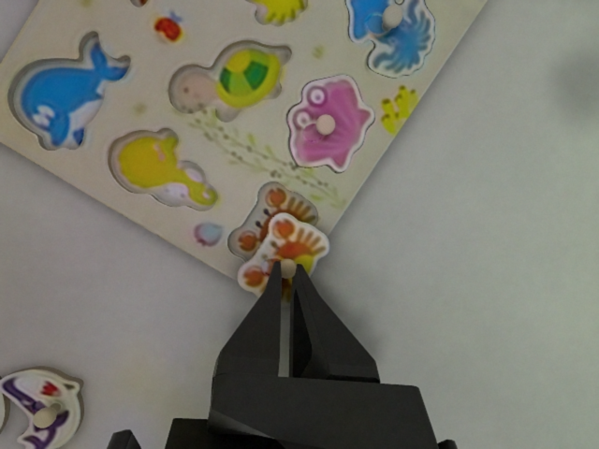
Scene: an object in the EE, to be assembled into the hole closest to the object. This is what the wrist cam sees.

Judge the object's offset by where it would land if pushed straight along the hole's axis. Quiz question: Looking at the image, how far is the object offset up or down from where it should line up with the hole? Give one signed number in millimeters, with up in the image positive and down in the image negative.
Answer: -19.5 mm
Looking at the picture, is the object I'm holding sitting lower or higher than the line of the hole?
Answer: lower
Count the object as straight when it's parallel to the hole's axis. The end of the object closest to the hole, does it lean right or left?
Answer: It leans left.
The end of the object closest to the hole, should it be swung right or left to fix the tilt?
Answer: It should be swung right.
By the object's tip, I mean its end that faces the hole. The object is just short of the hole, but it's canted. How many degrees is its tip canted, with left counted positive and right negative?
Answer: +5°
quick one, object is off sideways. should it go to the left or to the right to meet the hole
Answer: to the left
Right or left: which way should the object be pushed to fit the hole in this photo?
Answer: It should be pushed to the left.
